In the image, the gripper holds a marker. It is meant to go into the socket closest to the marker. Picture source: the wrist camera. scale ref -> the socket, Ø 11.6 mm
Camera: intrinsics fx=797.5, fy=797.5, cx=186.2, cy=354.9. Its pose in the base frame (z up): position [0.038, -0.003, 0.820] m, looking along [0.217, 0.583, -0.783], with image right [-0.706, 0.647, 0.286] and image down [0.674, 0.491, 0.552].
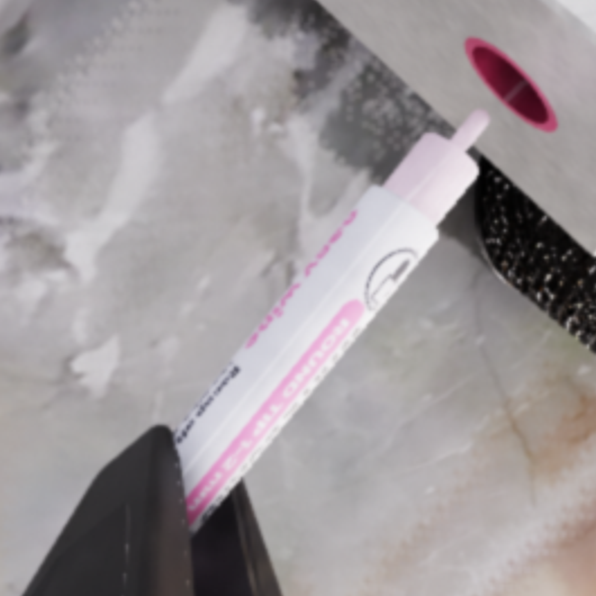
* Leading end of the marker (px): (485, 111)
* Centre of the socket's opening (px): (509, 85)
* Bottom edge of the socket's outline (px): (546, 122)
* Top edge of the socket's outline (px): (473, 48)
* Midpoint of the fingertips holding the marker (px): (170, 474)
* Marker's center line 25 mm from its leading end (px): (347, 281)
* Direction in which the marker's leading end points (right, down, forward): [0.62, -0.78, -0.10]
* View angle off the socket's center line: 74.8°
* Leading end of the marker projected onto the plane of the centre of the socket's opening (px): (507, 91)
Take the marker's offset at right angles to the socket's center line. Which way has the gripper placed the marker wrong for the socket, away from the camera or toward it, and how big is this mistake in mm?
Away from the camera, 2.1 mm.
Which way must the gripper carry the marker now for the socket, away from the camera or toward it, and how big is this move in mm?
Toward the camera, 2.1 mm.
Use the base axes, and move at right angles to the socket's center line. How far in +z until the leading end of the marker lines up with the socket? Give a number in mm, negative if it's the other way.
+1.5
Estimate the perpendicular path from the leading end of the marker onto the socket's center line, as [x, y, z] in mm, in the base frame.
[0.0, -1.5, 1.5]
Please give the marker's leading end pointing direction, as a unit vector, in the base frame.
[-0.98, -0.04, -0.17]
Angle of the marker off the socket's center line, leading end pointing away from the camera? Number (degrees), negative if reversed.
+6.3
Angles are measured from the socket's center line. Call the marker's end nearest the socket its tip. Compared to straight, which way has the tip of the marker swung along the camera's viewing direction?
Away from the camera
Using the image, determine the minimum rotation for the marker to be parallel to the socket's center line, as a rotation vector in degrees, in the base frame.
[0, 10, -2]
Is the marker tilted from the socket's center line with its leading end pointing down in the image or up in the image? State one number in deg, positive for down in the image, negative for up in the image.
-8.0
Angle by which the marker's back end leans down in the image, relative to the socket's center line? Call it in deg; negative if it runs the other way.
+8.0
